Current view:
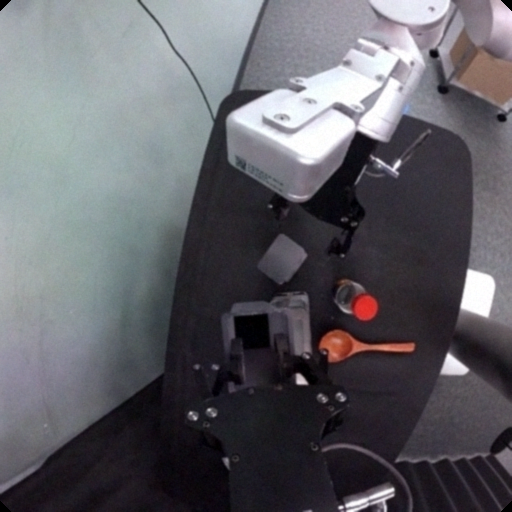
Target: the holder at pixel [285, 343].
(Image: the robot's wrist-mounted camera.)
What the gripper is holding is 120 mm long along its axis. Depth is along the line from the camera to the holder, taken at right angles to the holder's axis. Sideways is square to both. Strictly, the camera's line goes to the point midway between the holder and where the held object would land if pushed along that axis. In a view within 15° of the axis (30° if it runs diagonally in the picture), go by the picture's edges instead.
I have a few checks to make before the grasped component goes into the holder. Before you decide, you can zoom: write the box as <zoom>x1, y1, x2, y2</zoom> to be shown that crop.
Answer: <zoom>130, 210, 340, 420</zoom>
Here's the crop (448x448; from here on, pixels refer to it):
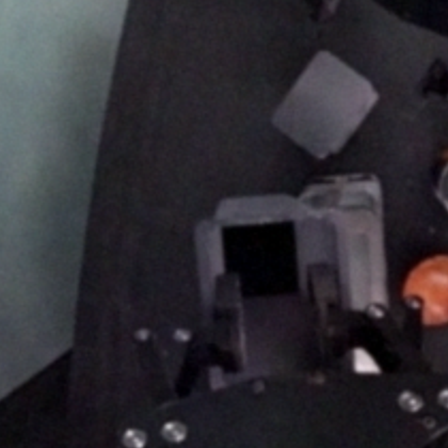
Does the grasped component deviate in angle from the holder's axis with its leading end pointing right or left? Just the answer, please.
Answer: left
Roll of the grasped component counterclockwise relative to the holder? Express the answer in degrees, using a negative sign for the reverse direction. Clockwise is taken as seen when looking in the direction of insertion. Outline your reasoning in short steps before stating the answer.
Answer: Across its leading end, its midline runs from (220, 250) to (297, 243)
Matched to the holder, that would run from (220, 250) to (297, 243)
So it's rolled about 0°
Answer: 0
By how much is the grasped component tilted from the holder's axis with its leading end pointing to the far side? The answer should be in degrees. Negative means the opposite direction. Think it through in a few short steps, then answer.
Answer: Leading end at (259, 247)
50 mm back along its center line: (264, 265)
If it were straight, that would be at (236, 273)
The difference has a component of 18.2 px to the near side
At about 1.97 px/mm, that's 18.2 / 1.97 = 9.2 mm
Its rear end leans asin(9.2 / 50) = 11° that way, so its leading end points to the far side
Answer: 11
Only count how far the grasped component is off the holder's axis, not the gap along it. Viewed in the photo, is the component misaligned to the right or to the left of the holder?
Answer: Left
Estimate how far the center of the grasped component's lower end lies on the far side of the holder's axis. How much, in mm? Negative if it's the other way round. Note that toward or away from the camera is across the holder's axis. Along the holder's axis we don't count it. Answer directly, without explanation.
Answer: -4.2
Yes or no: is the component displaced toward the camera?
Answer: Yes
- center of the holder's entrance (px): (330, 285)
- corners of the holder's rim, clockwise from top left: (287, 235), (367, 231), (372, 332), (294, 335)
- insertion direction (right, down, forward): [0.19, 0.03, 0.98]
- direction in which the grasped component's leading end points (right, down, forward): [-0.07, 0.11, 0.99]
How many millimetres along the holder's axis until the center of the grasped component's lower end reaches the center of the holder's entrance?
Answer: Can't tell exactly from this far: about 0 to 20 mm. A closer look would help.
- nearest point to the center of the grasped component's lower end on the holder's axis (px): (329, 289)
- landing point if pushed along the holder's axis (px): (262, 244)
